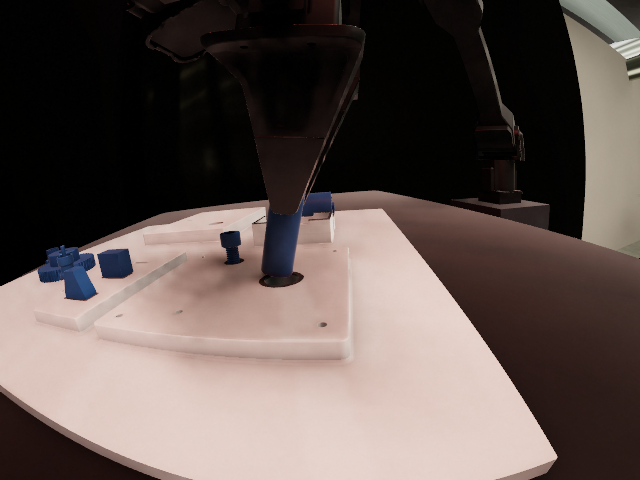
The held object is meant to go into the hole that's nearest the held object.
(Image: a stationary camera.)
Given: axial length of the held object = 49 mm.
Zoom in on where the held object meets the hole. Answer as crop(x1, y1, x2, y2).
crop(240, 190, 350, 300)
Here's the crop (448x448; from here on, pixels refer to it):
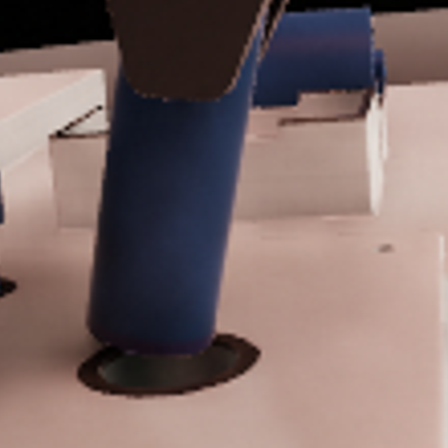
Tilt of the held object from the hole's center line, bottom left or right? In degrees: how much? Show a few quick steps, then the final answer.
Bottom at (149, 332)
20 mm back along its center line: (170, 177)
If it were straight, that would be at (129, 174)
The difference has a component of 40.3 px right
At about 8.4 px/mm, that's 40.3 / 8.4 = 4.8 mm
Its top leans asin(4.8 / 20) = 14° that way, so its bottom points left
So: left, 14°
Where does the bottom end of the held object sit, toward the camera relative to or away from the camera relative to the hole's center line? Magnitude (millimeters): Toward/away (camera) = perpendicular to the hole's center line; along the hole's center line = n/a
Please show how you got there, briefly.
Bottom at (149, 332), hole at (169, 361)
Gap along the axis ≈ 2.5 mm
Pushed straight in, it lands at (151, 351)
Its miss has a component of 11.9 px away from the camera
Scale that way ≈ 2.8 px/mm
Offset = 11.9 / 2.8 = 4.2 mm
So: away, 4.2 mm
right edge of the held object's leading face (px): (213, 339)
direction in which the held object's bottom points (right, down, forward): [-0.17, 0.95, 0.26]
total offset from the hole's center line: 4.7 mm
